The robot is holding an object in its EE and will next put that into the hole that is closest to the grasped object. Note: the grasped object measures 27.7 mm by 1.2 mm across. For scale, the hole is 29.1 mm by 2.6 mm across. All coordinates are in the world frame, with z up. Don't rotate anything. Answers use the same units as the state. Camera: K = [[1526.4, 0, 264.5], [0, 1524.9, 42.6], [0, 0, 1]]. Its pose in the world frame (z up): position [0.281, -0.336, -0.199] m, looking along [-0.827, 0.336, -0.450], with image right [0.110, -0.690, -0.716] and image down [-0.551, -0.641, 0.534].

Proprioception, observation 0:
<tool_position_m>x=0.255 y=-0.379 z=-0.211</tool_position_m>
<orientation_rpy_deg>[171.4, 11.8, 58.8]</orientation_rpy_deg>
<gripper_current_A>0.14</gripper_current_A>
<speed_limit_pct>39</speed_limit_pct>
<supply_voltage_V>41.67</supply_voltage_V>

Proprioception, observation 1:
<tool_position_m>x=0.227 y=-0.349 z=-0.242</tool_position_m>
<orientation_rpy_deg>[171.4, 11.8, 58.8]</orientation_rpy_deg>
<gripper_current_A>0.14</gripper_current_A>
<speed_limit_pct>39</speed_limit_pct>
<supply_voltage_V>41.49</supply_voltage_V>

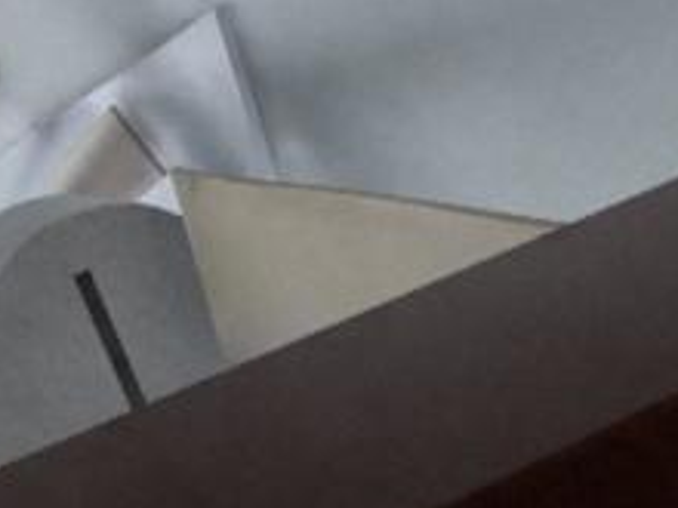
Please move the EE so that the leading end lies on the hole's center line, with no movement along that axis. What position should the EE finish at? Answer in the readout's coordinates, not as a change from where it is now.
x=0.222 y=-0.356 z=-0.228
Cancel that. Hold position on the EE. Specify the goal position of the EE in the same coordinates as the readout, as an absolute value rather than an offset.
x=0.227 y=-0.349 z=-0.242
